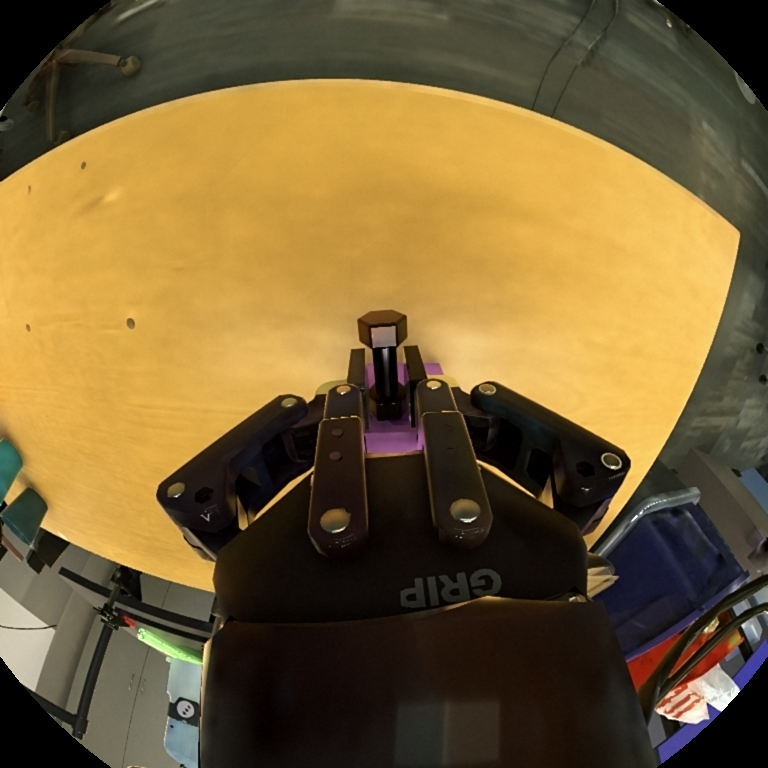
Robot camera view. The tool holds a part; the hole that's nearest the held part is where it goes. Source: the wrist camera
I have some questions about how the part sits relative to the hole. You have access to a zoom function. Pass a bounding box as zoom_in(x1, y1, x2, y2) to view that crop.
zoom_in(310, 290, 490, 470)
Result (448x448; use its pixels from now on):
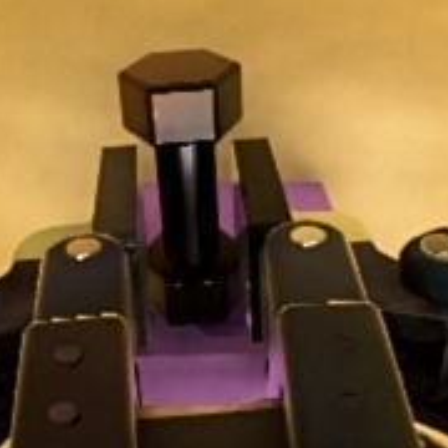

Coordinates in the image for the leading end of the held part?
[195, 300]

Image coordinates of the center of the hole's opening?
[237, 299]

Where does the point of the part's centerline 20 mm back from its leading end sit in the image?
[189, 213]

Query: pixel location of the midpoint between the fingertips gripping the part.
[188, 189]

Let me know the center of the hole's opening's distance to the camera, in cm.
16.5 cm

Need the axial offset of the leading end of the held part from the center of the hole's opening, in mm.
1

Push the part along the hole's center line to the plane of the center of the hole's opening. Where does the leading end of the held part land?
[195, 305]

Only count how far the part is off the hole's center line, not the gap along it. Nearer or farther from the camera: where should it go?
farther

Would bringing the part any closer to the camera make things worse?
Yes

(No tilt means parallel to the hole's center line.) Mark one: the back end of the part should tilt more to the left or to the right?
right

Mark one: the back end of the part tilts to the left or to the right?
left

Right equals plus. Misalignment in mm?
-8 mm

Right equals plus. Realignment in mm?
8 mm

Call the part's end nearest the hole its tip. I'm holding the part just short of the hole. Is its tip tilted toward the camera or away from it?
Away from the camera.
